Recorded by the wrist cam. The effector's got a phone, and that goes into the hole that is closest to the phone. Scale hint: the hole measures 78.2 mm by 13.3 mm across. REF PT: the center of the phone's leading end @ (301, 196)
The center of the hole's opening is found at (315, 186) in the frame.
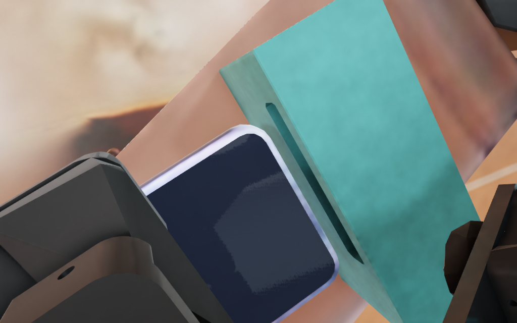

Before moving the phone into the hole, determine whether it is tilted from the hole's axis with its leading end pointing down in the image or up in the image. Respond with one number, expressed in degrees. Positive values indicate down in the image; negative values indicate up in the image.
0
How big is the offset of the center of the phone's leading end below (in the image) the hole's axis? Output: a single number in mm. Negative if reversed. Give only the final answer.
0.2
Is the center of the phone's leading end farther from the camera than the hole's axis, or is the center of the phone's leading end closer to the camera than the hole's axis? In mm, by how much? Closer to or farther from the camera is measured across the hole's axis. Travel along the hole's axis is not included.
Farther, 0.1 mm
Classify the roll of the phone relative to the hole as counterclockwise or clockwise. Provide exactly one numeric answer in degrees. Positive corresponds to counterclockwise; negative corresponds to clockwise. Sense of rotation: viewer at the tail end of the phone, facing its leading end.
-2
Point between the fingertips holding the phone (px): (133, 306)
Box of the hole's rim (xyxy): [263, 102, 365, 266]
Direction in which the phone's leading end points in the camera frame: [0.83, -0.54, 0.15]
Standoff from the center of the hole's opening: 7.1 mm
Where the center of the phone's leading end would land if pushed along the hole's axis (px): (315, 187)
